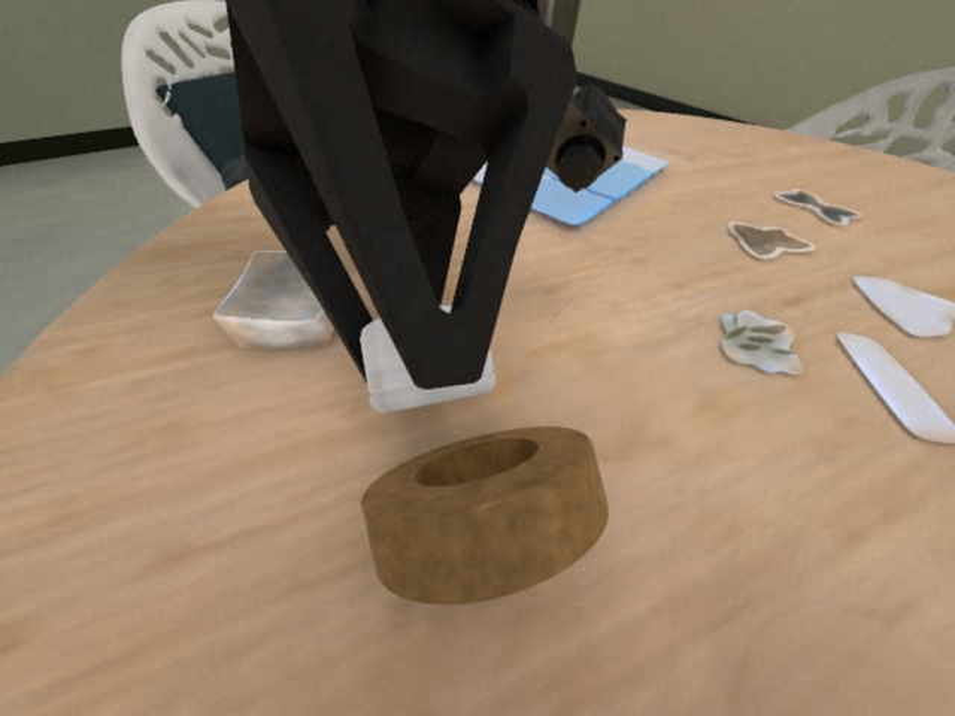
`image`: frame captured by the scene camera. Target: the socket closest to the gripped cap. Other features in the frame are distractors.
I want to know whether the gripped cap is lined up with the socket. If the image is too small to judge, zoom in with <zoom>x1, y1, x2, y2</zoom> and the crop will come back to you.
<zoom>260, 340, 580, 660</zoom>
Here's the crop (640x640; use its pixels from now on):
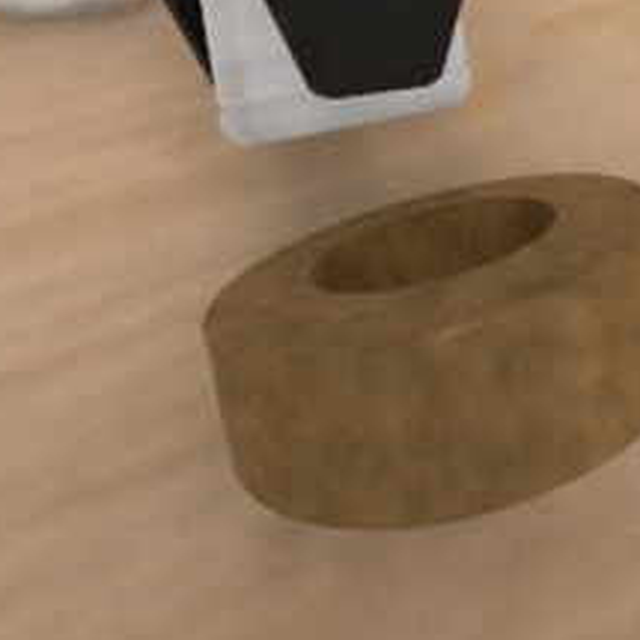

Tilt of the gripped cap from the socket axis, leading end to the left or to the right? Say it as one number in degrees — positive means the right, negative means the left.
-3

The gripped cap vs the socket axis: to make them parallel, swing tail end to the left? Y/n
Yes

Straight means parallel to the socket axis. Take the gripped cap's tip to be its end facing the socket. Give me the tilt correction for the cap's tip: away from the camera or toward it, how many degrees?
Away from the camera, 2°

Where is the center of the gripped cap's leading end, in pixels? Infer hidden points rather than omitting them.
[353, 123]

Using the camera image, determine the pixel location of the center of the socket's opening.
[433, 238]

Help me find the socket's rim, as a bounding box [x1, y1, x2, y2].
[309, 197, 557, 293]

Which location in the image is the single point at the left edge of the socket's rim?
[308, 272]

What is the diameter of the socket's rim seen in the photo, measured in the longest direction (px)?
257 px

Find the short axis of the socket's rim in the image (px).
71 px

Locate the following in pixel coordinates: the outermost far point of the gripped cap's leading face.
[357, 120]

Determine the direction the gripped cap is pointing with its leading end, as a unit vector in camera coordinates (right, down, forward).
[0.18, 0.98, -0.09]

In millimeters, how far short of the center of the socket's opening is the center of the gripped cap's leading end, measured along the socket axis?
18.1 mm

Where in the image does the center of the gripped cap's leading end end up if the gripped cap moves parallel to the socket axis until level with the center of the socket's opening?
[386, 260]
